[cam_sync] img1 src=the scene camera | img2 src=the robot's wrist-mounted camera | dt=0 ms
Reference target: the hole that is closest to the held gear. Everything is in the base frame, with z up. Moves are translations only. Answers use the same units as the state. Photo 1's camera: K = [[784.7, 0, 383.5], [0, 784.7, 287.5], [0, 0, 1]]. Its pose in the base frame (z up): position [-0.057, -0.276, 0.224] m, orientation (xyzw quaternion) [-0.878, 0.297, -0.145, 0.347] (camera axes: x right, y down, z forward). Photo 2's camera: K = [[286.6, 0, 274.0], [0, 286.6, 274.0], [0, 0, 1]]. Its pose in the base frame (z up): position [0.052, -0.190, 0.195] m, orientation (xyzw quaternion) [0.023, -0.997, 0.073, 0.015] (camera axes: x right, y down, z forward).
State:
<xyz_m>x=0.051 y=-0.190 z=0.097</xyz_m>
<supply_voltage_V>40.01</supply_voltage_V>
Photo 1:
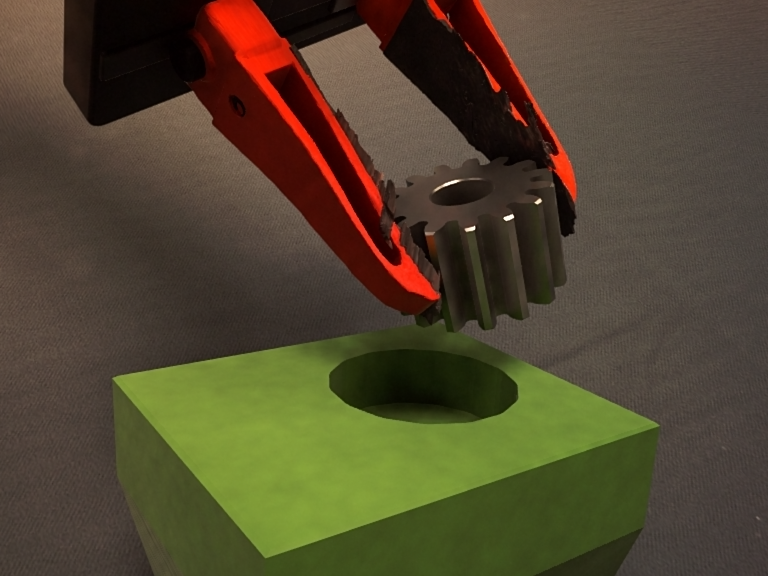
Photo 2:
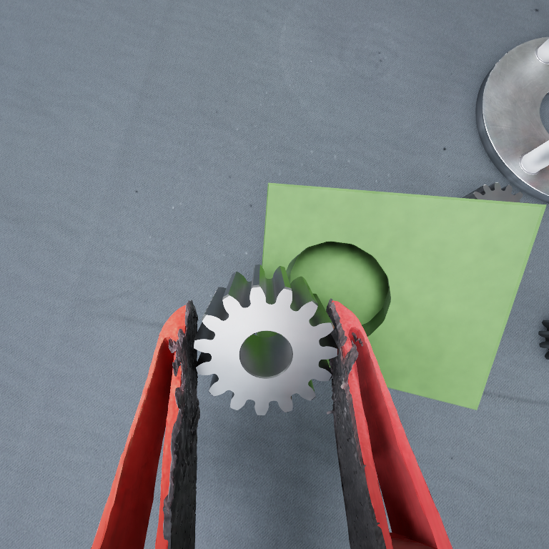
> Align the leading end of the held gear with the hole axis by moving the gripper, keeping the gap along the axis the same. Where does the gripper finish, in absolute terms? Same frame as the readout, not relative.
x=0.030 y=-0.194 z=0.106
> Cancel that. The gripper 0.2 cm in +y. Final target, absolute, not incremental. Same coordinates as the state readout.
x=0.051 y=-0.188 z=0.097
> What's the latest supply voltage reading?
40.01 V
